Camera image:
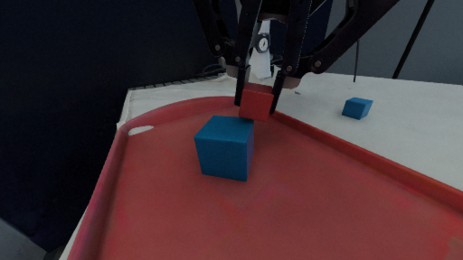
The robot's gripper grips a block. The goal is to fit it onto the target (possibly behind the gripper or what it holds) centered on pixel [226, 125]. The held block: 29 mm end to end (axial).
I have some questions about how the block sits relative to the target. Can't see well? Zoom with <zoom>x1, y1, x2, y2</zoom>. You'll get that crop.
<zoom>140, 40, 320, 220</zoom>
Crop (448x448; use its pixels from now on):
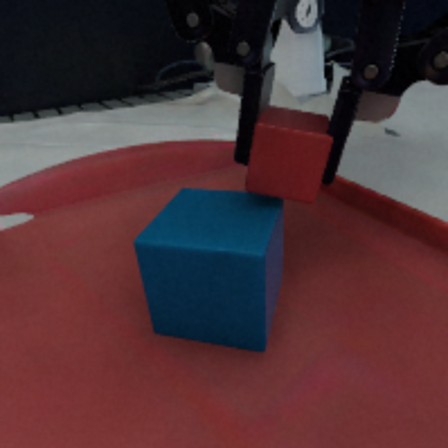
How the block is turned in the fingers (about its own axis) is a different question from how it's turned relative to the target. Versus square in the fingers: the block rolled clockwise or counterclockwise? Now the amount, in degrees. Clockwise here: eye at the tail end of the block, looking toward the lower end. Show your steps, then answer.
Across its lower end, its midline runs from x=247, y=177 to x=313, y=190
Square in the fingers, that would run from x=248, y=175 to x=313, y=192
So it's rolled about 8° counterclockwise
=> counterclockwise, 8°
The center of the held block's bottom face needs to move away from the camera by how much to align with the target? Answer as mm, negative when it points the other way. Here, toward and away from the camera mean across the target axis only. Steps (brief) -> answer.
Lower end at x=280, y=183, target at x=214, y=214
Gap along the axis ≈ 4.7 mm
Pushed straight on, it lands at x=280, y=193
Its miss has a component of 18.0 px away from the camera
Scale that way ≈ 1.03 px/mm
Offset = 18.0 / 1.03 = 17.5 mm
=> -17.5
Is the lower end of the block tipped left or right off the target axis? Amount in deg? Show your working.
Lower end at x=280, y=183
20 mm back along its center line: x=290, y=140
If it were straight, that would be at x=280, y=139
The difference has a component of 9.2 px right
At about 2.45 px/mm, that's 9.2 / 2.45 = 3.8 mm
Its tail end leans asin(3.8 / 20) = 11° that way, so its lower end points left
=> left, 11°
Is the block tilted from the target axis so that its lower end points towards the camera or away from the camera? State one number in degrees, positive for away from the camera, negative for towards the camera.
+4
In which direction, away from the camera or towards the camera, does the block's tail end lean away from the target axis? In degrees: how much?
towards, 4°
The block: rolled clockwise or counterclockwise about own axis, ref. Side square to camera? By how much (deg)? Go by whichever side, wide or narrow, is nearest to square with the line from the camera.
counterclockwise, 3°
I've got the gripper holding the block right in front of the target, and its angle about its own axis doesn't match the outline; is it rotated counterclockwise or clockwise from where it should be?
It's rotated 6° counterclockwise from where it should be.
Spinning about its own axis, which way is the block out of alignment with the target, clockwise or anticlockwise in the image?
It's out anticlockwise.
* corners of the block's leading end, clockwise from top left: x=251, y=164, x=312, y=176, x=314, y=206, x=243, y=192
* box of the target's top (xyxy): [130, 186, 283, 254]
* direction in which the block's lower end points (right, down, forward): [-0.12, 0.83, 0.55]
